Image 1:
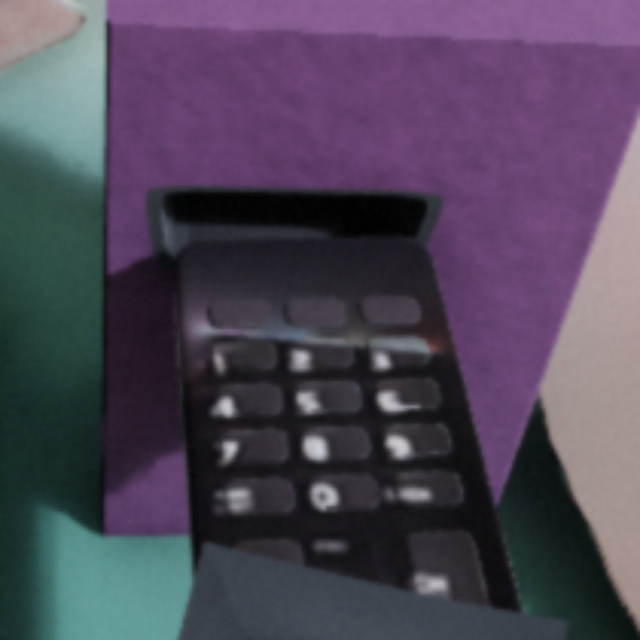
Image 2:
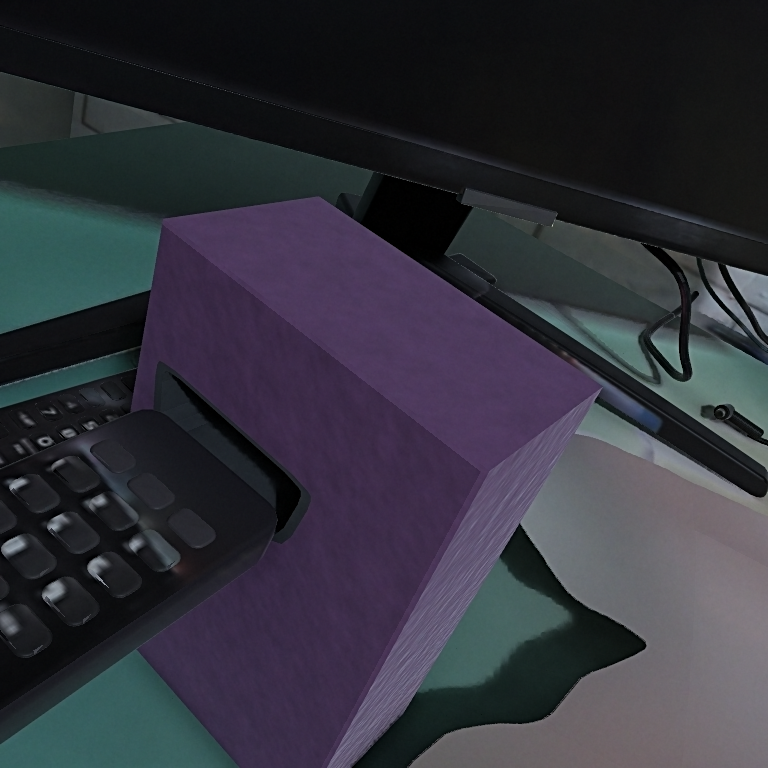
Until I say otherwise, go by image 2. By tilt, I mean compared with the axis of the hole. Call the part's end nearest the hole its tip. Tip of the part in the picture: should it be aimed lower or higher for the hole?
lower

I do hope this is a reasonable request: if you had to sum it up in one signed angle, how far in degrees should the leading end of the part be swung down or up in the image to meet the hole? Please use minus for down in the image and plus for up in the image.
-3°

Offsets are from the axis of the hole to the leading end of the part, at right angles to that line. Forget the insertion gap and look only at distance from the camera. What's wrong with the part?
Too far from the camera.

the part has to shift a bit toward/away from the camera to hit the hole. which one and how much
toward, 3.9 mm

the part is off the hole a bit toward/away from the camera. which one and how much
away, 3.9 mm

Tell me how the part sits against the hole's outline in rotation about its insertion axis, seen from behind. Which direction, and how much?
Counterclockwise, 2 degrees

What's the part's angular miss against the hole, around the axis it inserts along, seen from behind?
2 degrees counterclockwise

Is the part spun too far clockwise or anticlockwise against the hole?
anticlockwise

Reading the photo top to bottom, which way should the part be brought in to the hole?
Toward the top

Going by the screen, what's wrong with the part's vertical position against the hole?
It's low

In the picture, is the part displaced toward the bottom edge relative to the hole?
Yes

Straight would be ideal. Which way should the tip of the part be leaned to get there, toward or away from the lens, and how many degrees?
Away from the lens, 2°

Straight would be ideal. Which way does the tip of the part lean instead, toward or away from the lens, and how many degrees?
Toward the lens, 2°
